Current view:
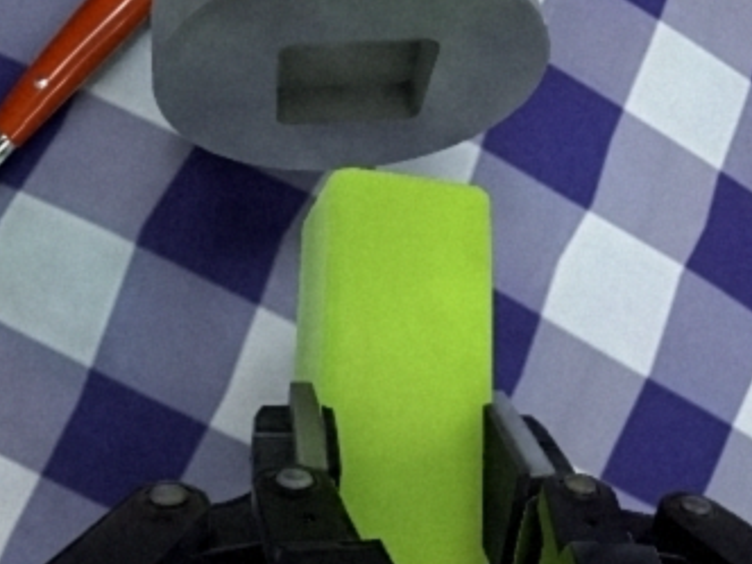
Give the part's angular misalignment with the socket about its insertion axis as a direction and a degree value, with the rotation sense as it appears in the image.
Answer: clockwise 9 deg
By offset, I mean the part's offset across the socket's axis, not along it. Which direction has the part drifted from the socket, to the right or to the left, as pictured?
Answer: It has drifted to the right.
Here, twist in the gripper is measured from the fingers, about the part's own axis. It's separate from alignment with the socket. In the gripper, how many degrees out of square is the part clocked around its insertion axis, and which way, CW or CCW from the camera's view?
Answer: 7° CW
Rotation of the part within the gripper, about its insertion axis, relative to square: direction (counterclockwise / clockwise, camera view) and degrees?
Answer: clockwise, 7°
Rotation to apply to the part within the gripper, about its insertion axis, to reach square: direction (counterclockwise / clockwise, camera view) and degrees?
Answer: counterclockwise, 7°
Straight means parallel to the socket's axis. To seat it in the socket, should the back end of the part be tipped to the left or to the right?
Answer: right
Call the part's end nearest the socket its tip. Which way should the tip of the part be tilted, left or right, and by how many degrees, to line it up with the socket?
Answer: Left, 8 degrees
